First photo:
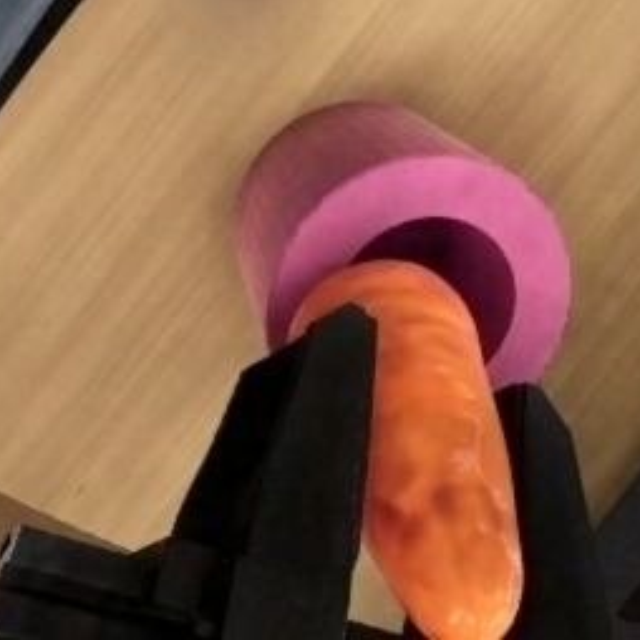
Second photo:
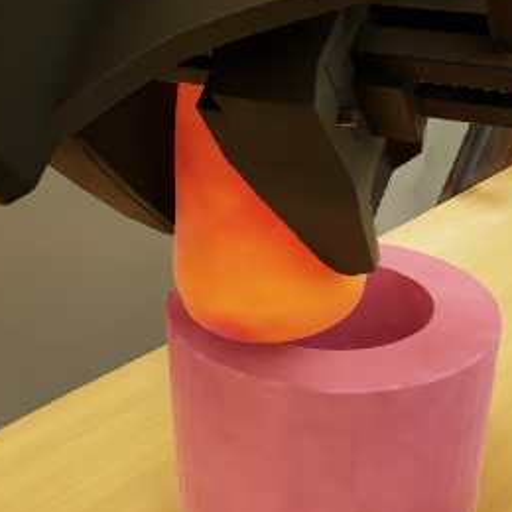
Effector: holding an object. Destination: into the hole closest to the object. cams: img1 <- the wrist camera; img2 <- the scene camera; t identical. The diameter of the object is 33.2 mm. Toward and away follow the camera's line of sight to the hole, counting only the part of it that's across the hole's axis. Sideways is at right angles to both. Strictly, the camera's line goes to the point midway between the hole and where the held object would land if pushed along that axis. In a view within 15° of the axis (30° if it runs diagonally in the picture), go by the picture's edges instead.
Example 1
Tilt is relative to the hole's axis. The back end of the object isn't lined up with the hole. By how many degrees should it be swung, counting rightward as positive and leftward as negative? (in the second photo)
+3.5°
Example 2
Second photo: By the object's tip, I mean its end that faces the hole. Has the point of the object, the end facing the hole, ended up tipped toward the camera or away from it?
Away from it
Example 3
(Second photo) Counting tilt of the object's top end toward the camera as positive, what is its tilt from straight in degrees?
9.6°
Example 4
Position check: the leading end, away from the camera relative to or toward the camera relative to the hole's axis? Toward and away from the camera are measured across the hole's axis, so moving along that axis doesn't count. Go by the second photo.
Toward
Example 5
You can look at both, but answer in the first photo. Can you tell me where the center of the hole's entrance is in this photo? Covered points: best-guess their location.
(425, 309)
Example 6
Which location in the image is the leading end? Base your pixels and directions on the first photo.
(374, 332)
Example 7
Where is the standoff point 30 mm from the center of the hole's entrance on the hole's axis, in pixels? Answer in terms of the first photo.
(492, 393)
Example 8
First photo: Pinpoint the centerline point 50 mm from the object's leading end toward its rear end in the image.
(457, 572)
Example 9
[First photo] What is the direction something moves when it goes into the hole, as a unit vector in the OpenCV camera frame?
[-0.24, -0.22, 0.95]
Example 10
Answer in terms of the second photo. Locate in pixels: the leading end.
(273, 291)
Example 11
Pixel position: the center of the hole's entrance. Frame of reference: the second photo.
(332, 300)
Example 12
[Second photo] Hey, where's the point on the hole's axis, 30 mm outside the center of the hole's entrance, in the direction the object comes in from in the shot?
(338, 133)
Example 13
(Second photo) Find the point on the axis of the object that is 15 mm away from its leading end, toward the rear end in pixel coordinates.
(267, 217)
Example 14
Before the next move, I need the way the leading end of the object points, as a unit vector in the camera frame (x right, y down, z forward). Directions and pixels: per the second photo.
[0.06, 0.79, 0.60]
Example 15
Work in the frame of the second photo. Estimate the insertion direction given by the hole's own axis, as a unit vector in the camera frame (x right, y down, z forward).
[-0.01, 0.89, 0.46]
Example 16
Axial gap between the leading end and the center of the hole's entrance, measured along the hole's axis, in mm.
2.6 mm
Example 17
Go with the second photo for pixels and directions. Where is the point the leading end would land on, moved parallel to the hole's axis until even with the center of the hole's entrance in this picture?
(273, 304)
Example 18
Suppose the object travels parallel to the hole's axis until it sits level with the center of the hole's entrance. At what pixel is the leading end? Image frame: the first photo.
(370, 325)
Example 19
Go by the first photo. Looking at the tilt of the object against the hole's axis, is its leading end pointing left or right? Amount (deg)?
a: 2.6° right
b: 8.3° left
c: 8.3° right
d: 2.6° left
c
